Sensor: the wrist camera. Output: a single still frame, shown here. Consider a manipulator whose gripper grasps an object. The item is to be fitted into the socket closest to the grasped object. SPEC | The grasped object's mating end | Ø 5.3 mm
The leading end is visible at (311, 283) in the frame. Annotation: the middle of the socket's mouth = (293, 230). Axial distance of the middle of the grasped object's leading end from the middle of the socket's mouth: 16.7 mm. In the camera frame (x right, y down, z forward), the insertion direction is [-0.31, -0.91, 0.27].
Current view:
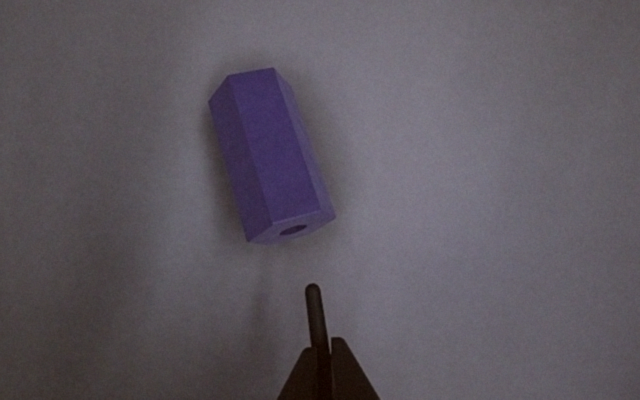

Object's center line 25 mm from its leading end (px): (324, 375)
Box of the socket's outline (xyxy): [279, 224, 307, 235]
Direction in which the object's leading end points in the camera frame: [-0.13, -0.99, -0.09]
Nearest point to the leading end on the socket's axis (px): (311, 286)
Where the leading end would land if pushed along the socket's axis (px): (292, 223)
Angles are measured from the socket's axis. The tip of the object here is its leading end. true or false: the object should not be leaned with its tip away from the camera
false
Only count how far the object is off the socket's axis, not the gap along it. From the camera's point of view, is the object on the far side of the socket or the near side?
The near side
